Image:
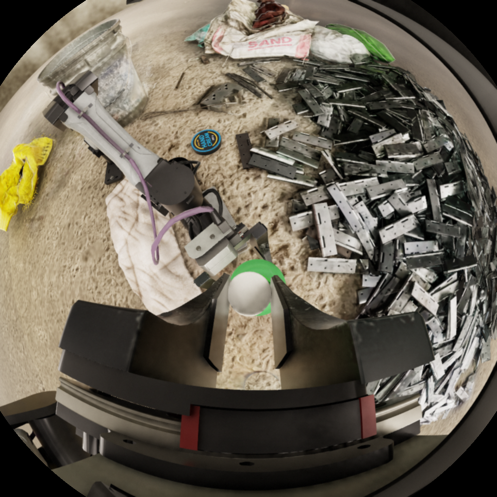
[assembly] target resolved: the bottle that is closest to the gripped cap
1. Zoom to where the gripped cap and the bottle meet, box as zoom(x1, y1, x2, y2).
zoom(210, 220, 320, 330)
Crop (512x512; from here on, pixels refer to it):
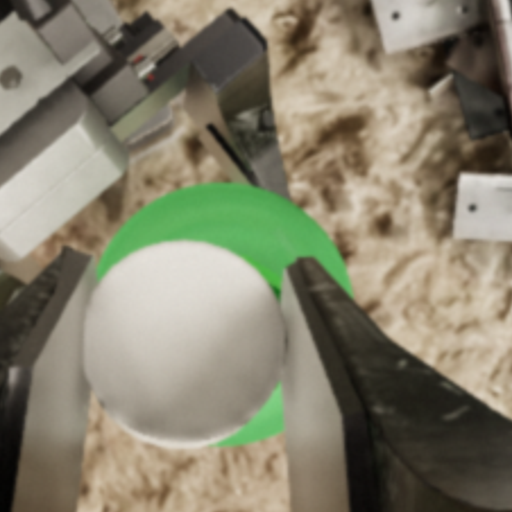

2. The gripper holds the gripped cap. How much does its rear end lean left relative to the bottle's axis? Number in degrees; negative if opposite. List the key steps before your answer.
Leading end at (181, 355)
10 mm back along its center line: (182, 344)
If it were straight, that would be at (179, 360)
The difference has a component of 3.5 px right
At about 6.8 px/mm, that's 3.5 / 6.8 = 0.5 mm
Its rear end leans asin(0.5 / 10) = 3° that way, so its leading end points left
=> -3

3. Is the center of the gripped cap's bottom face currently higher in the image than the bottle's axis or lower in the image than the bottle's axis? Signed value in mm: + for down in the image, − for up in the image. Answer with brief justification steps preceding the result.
Leading end at (181, 355), bottle at (231, 329)
Gap along the axis ≈ 5.1 mm
Pushed straight on, it lands at (182, 353)
Its miss has a component of 24.5 px down in the image
Scale that way ≈ 6.07 px/mm
Offset = 24.5 / 6.07 = 4.0 mm
=> 4.0

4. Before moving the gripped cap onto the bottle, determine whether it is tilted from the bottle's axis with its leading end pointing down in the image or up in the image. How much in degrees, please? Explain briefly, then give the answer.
Leading end at (181, 355)
10 mm back along its center line: (182, 344)
If it were straight, that would be at (179, 360)
The difference has a component of 15.4 px up in the image
At about 6.7 px/mm, that's 15.4 / 6.7 = 2.3 mm
Its rear end leans asin(2.3 / 10) = 13° that way, so its leading end points down in the image
=> down, 13 deg

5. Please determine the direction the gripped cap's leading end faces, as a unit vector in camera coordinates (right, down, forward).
[-0.02, 0.39, 0.92]

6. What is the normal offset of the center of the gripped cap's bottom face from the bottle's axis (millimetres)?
9.1 mm
